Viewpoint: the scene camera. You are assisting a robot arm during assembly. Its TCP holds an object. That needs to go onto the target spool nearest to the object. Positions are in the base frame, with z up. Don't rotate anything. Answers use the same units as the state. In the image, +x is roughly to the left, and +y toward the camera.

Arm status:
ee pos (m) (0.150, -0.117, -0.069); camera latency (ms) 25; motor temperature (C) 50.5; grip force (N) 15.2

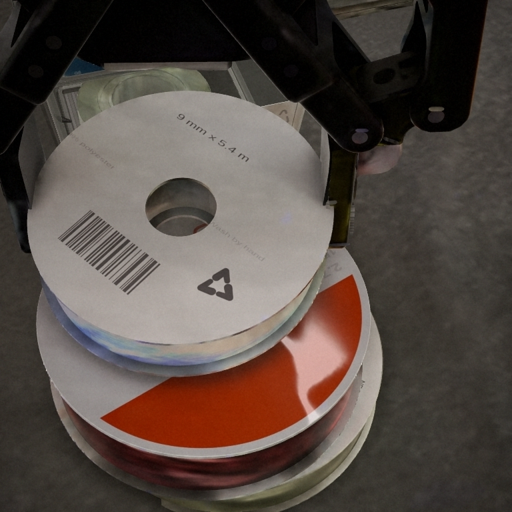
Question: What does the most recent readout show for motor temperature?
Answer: 50.5 C
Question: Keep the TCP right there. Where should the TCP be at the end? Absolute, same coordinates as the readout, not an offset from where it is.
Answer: (0.150, -0.117, -0.069)
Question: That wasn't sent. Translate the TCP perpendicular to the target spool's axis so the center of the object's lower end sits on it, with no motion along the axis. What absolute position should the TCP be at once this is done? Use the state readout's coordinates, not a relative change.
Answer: (0.143, -0.109, -0.069)
